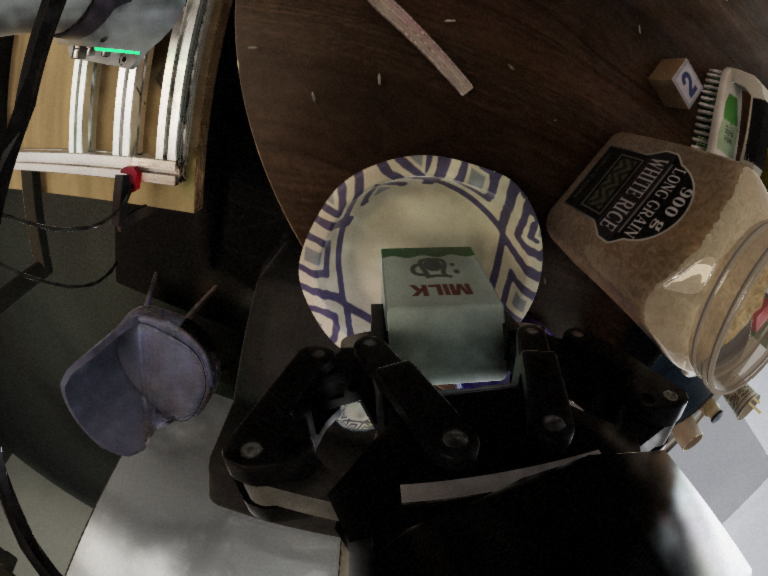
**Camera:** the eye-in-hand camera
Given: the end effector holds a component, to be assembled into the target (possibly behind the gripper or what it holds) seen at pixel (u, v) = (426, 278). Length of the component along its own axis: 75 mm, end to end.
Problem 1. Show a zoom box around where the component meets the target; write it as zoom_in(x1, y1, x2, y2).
zoom_in(180, 60, 610, 490)
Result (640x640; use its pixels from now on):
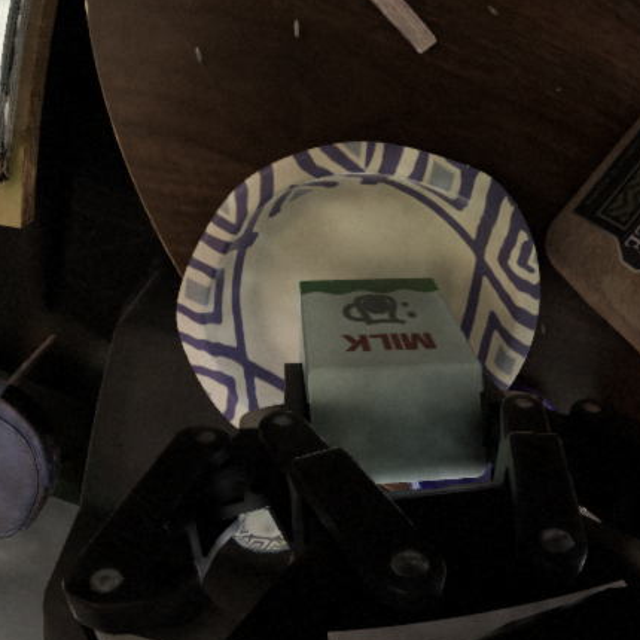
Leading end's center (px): x=362, y=333
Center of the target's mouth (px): x=366, y=325
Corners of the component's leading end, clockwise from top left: x=298, y=278, x=432, y=276, x=416, y=379, x=299, y=384
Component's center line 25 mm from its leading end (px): x=372, y=372
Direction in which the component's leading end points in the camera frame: [-0.05, -0.56, 0.82]
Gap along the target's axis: 4.6 mm
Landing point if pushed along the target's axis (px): x=361, y=328
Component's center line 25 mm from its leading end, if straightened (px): x=370, y=366

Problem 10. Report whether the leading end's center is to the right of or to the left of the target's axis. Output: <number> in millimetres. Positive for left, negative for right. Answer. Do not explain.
2.4

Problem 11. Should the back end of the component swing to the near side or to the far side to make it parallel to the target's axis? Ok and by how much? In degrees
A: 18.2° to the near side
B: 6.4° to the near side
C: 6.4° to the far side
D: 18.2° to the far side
B

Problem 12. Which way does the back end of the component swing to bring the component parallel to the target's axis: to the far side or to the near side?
Near side
